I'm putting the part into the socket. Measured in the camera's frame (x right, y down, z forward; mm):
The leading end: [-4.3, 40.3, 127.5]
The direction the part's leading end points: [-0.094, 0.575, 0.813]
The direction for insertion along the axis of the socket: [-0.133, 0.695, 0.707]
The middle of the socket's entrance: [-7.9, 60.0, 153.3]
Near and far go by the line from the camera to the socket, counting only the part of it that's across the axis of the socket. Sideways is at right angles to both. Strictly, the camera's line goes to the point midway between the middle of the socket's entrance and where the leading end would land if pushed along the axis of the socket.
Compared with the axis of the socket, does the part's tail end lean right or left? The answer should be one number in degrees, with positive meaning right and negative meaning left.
0

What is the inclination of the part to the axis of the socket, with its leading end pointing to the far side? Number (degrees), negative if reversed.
9

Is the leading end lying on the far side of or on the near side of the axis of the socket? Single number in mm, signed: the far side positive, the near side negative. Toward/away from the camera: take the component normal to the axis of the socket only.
-4.1
